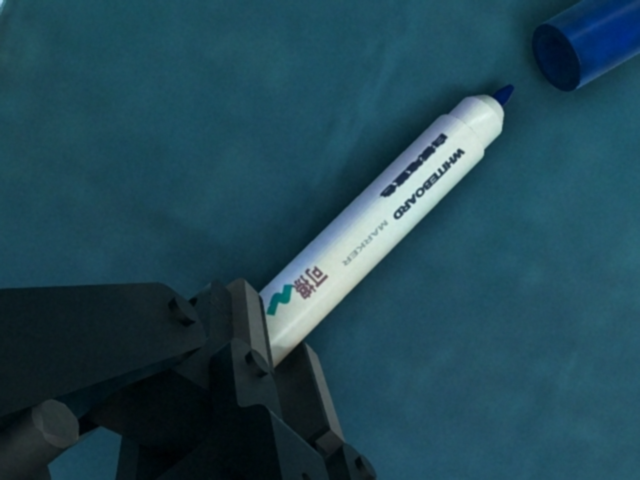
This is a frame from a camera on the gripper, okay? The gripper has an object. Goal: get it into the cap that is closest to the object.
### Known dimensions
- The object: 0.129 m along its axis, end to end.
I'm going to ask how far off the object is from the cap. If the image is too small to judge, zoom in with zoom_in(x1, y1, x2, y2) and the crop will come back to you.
zoom_in(400, 20, 600, 220)
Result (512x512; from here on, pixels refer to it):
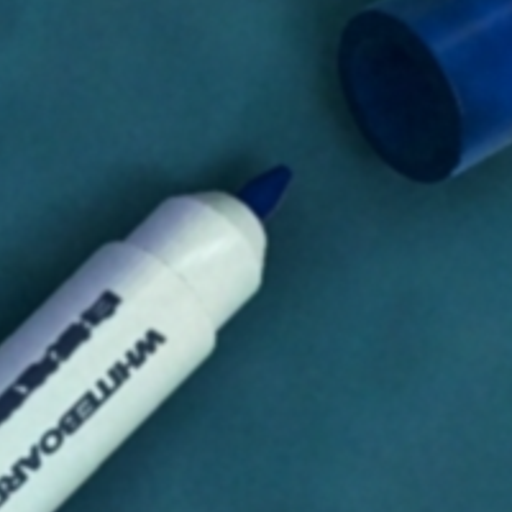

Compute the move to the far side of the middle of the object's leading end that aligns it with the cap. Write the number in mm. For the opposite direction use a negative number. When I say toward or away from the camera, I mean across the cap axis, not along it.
-4.9

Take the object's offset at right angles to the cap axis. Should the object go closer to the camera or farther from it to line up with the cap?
Closer

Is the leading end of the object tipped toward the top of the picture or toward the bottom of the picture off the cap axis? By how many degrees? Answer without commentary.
14° up

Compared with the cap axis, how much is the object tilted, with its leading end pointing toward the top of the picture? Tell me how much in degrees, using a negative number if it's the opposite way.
14

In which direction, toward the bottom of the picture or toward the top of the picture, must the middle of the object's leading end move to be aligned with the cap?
up

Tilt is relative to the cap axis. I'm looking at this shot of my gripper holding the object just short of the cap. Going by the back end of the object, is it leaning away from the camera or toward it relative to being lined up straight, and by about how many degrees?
Toward the camera, 7°

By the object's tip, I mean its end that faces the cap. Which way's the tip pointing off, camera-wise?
Away from the camera.
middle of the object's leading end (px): [285, 171]
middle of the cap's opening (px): [395, 100]
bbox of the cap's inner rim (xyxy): [352, 36, 441, 161]
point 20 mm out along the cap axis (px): [228, 195]
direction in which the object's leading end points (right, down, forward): [0.71, -0.69, 0.15]
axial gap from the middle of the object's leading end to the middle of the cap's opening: 11.4 mm
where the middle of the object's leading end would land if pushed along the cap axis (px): [376, 119]
